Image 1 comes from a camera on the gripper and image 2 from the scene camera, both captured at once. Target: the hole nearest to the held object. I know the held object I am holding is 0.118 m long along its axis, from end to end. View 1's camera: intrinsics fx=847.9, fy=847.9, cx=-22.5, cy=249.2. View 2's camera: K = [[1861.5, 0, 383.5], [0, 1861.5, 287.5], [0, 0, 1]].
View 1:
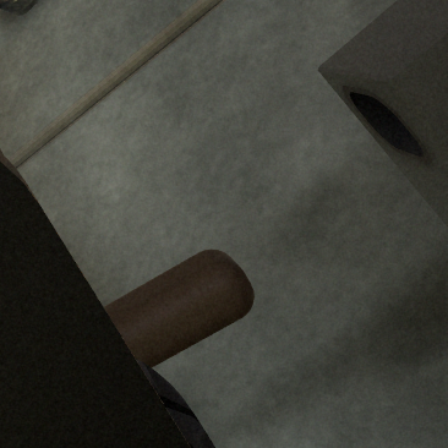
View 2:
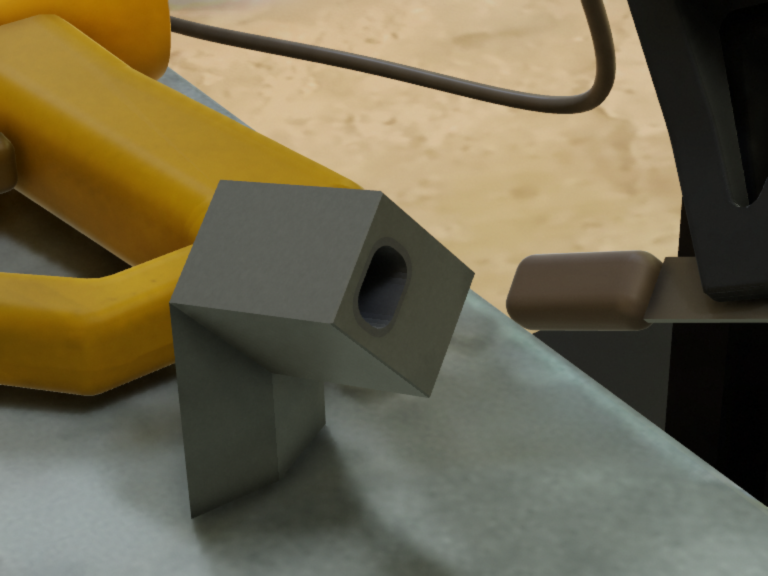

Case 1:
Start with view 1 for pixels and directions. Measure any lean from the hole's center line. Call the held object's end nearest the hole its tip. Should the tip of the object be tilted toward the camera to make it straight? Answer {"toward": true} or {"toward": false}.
{"toward": true}

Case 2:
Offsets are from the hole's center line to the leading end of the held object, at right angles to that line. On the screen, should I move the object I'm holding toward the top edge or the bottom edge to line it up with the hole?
top

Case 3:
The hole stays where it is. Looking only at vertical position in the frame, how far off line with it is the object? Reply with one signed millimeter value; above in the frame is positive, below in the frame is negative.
-3.8 mm

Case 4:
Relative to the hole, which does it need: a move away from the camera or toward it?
away

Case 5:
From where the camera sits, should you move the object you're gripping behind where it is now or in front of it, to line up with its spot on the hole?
Behind

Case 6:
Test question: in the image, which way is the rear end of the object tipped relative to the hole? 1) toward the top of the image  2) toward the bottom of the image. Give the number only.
1

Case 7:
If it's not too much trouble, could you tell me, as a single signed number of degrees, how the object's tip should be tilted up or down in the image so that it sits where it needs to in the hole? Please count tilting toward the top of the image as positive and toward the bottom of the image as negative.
+10°

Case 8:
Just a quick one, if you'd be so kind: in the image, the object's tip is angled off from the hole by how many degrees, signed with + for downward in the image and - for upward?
+10°
